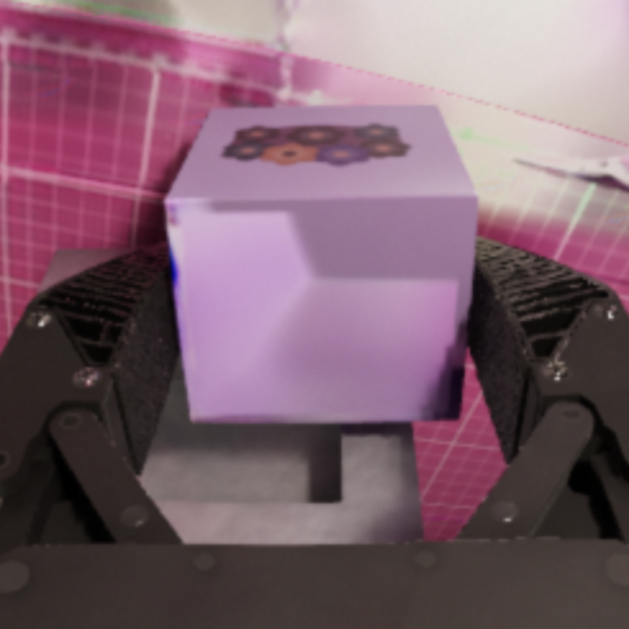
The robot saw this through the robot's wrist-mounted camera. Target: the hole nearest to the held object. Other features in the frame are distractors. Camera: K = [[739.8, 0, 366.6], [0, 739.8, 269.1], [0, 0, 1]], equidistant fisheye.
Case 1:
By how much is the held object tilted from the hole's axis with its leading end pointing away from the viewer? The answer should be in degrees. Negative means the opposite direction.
-9
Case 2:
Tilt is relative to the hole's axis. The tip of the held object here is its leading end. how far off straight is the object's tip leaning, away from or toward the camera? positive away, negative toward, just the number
-9°
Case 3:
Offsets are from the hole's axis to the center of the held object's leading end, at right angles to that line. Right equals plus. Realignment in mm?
-33 mm
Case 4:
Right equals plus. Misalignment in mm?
33 mm
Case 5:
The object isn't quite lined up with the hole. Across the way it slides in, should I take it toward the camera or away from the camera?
toward
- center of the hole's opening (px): (211, 399)
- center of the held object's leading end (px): (325, 350)
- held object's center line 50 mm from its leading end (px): (320, 184)
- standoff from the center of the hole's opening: 8 mm
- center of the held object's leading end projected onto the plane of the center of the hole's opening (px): (325, 369)
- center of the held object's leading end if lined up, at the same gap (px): (207, 380)
